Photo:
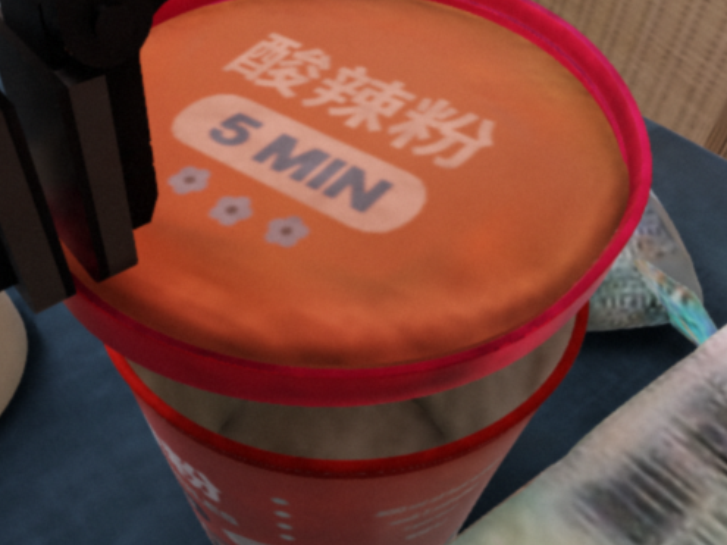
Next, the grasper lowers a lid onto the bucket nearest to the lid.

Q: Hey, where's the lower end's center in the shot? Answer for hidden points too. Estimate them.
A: (330, 168)
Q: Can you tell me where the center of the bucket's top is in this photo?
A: (341, 256)
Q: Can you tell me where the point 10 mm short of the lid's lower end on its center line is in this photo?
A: (332, 128)
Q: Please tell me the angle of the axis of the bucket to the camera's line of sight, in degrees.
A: 45.1
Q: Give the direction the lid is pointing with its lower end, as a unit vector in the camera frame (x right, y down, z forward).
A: [-0.03, 0.63, 0.77]
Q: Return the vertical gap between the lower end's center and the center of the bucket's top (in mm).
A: 22
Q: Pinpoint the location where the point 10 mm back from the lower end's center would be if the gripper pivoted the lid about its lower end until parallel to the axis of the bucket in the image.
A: (331, 128)
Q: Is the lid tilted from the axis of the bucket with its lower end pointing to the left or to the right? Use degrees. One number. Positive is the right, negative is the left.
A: -1.0
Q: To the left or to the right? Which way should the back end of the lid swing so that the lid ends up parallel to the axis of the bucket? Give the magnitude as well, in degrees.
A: 1.0° left
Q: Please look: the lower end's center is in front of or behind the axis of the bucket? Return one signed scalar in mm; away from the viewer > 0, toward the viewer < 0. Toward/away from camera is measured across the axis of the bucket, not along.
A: +4
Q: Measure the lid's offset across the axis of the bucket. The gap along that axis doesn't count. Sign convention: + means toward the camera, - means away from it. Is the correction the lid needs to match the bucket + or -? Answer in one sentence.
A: The correction is +.
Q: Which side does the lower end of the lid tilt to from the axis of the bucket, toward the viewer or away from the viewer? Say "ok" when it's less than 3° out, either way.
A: ok
